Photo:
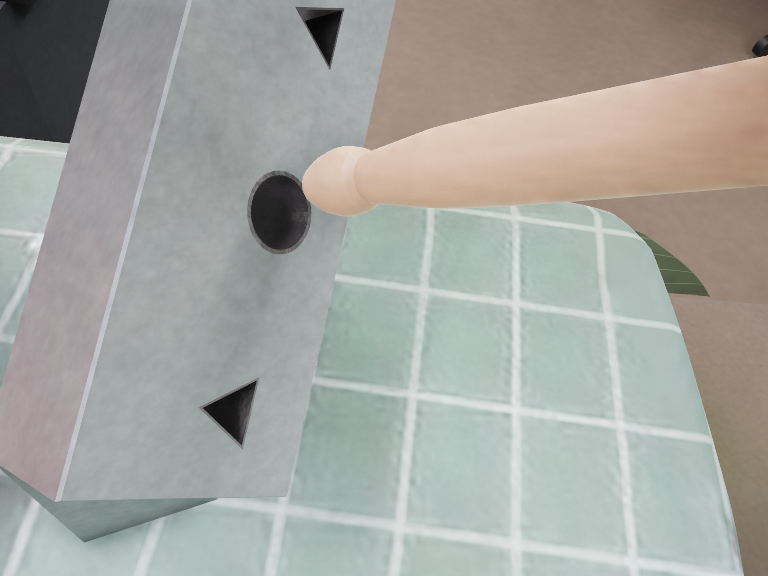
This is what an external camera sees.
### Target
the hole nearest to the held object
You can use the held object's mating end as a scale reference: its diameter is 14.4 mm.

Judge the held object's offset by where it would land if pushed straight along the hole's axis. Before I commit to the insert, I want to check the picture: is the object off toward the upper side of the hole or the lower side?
It's off toward the upper side in the picture.
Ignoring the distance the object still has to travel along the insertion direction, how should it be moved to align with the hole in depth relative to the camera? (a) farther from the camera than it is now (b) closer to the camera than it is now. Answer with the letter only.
a
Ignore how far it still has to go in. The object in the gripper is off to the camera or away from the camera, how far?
To the camera, 1.3 mm.
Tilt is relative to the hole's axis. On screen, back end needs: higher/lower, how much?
Lower, 4°
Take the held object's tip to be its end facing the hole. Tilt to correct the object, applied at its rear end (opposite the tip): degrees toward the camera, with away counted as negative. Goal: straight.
-4°
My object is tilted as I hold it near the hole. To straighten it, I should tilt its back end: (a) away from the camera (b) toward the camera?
a
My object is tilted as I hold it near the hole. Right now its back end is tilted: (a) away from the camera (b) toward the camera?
b
